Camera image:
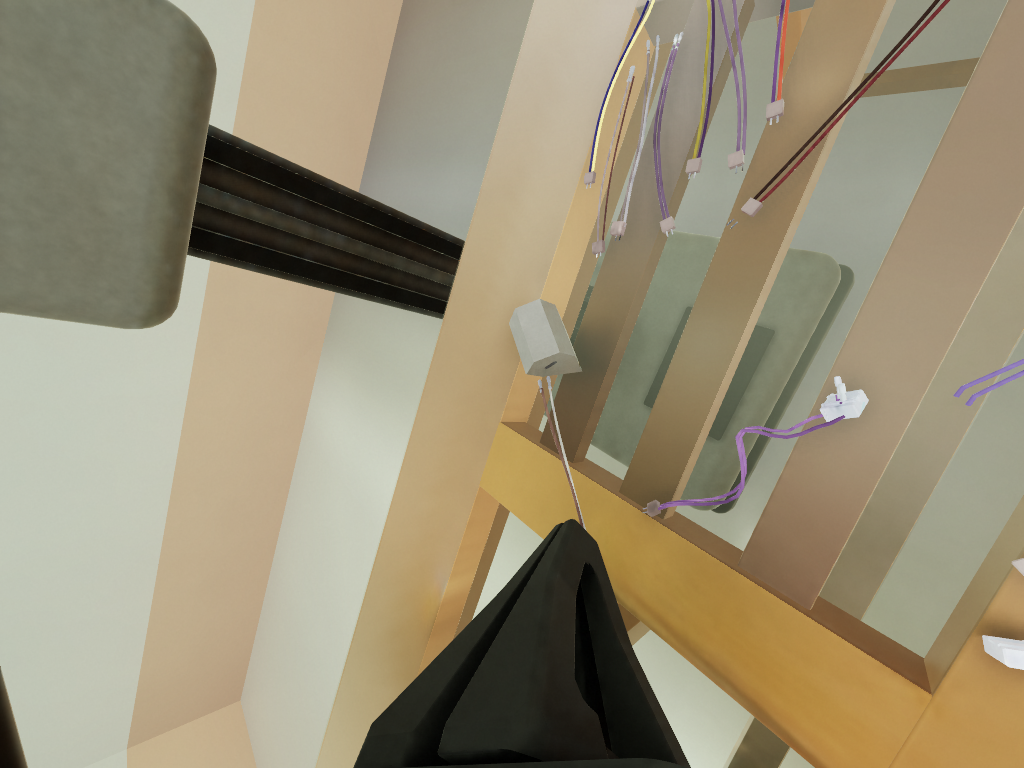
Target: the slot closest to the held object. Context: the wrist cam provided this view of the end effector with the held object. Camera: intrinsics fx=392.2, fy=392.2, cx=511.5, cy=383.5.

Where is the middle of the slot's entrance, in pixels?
(550, 365)
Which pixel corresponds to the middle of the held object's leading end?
(543, 378)
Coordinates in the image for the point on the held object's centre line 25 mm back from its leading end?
(553, 421)
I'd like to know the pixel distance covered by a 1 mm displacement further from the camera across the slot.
0.8
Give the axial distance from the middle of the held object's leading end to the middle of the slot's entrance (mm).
3.7
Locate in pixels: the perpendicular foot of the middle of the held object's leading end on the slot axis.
(552, 372)
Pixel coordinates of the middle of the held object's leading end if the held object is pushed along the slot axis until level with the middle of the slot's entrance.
(541, 371)
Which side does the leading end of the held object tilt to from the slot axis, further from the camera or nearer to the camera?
further
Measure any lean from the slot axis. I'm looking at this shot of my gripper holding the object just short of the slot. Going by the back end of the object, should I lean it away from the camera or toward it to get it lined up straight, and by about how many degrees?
Away from the camera, 19°
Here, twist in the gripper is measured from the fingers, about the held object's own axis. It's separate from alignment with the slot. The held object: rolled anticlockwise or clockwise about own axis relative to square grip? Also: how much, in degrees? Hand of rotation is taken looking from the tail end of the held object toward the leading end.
Hard to tell from this view: probably between 29 degrees clockwise and 7 degrees anticlockwise. A closer look or another angle would help.
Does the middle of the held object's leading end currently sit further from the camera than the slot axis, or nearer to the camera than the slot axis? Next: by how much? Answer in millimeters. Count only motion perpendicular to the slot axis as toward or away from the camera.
3.3 mm further
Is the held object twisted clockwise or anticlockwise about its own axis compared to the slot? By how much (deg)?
Can't tell exactly from this view: somewhere between 30 degrees clockwise and 6 degrees anticlockwise. I'd look again from closer, or from another side.
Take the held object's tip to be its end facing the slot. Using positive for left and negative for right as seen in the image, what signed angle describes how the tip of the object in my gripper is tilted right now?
-4°
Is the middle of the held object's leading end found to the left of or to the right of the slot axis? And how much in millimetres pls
5.1 mm left
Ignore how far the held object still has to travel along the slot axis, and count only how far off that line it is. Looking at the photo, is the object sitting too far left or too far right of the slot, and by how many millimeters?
Too far left, 5.1 mm
